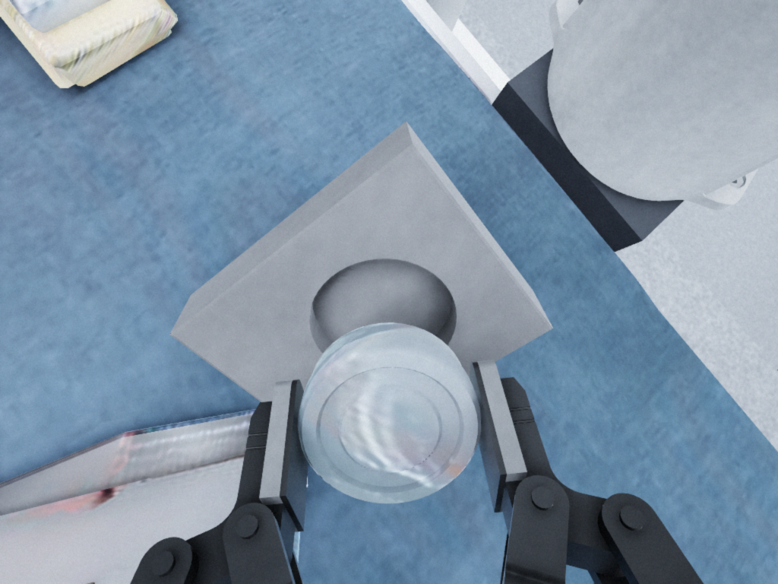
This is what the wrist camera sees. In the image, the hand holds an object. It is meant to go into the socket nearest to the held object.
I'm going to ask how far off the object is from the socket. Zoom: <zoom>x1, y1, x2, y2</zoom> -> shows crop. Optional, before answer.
<zoom>230, 190, 520, 480</zoom>
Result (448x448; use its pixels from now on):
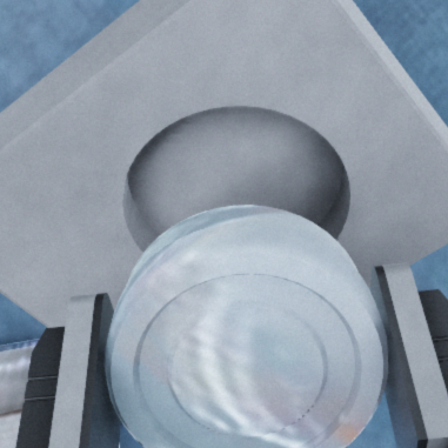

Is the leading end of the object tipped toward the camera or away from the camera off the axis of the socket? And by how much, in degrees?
Away, 14°

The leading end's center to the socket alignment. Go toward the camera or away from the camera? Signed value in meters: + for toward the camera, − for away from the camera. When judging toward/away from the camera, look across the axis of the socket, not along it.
0.000

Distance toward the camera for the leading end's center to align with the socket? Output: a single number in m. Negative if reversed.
0.000
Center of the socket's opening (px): [237, 205]
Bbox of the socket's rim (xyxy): [122, 106, 349, 289]
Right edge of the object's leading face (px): [363, 305]
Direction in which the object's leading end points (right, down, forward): [-0.03, -0.33, 0.94]
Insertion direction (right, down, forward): [-0.04, -0.55, 0.84]
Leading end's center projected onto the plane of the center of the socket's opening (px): [238, 206]
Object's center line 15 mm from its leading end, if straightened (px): [247, 368]
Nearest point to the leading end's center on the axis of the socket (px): [243, 311]
